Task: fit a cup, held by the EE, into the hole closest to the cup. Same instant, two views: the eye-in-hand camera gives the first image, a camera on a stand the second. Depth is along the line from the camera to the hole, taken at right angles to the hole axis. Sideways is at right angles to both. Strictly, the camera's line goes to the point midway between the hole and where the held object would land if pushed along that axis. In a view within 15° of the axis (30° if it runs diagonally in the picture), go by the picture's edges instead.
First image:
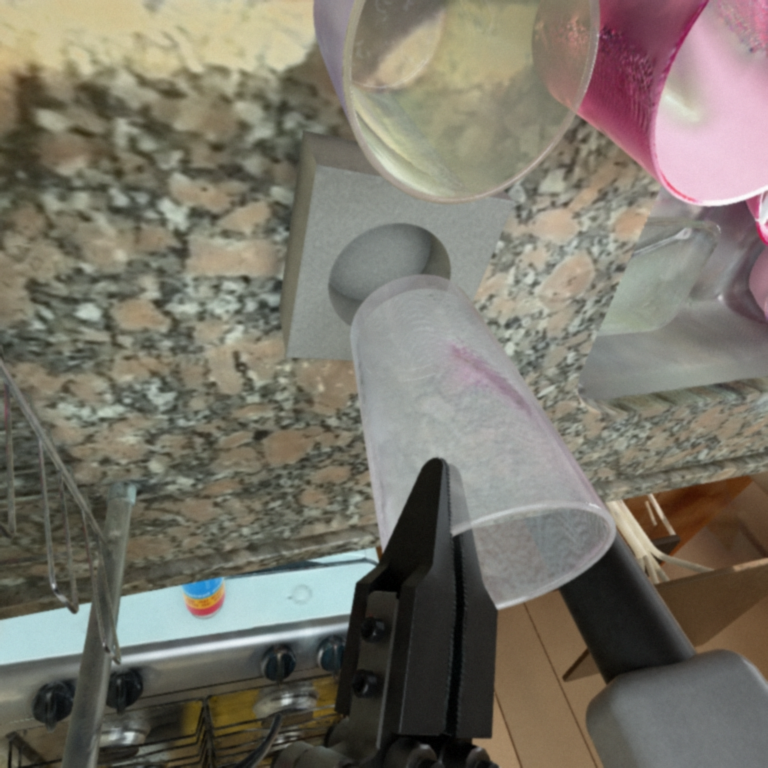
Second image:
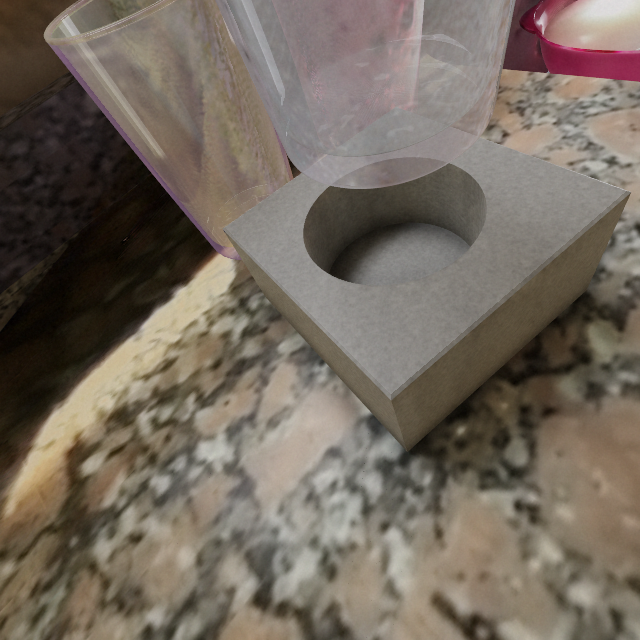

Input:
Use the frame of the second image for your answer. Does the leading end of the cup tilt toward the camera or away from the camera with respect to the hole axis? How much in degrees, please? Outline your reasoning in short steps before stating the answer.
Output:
If it were straight, the cup would be seen about 61° from end-on
It's seen about 57° from end-on
Its rear end leans 61 - 57 = 4° toward the camera, so its leading end points away from the camera
=> Away, 4 degrees
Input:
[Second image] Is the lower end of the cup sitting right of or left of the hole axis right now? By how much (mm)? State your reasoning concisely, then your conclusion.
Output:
Leading end at (383, 121), hole at (389, 214)
Gap along the axis ≈ 32.6 mm
Pushed straight in, it lands at (396, 213)
Its miss has a component of 7.7 px right
Scale that way ≈ 3.03 px/mm
Offset = 7.7 / 3.03 = 2.5 mm
=> Right, 2.5 mm
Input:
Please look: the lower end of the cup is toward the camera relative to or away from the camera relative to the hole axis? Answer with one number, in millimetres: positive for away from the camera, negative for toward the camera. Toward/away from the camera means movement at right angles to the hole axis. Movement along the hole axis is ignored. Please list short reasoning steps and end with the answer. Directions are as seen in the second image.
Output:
The second image: leading end at (383, 121), hole at (389, 214)
The first image: leading end at (411, 325), hole at (390, 283)
Let g be the gap along the axis, d the offset away from the second image's camera, and s the offset to the right in the second image
s ≈ 2.6 mm
In the second image it looks 24.1 mm out along the axis: 0.75 g + 0.66 d - 0.01 s = 24.1
In the first image it looks 0.2 mm across the axis (right is positive): 0.96 d + 0.28 s = 0.2
Solving: g = 32.7 mm, d = -0.6 mm
=> -0.6
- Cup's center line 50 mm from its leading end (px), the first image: (442, 408)
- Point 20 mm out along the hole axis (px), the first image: (401, 306)
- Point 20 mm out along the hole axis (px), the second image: (380, 163)
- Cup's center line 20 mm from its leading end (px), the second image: (372, 41)
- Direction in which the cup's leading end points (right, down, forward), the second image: [0.26, 0.50, 0.82]
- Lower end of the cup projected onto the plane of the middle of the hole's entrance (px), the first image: (393, 287)
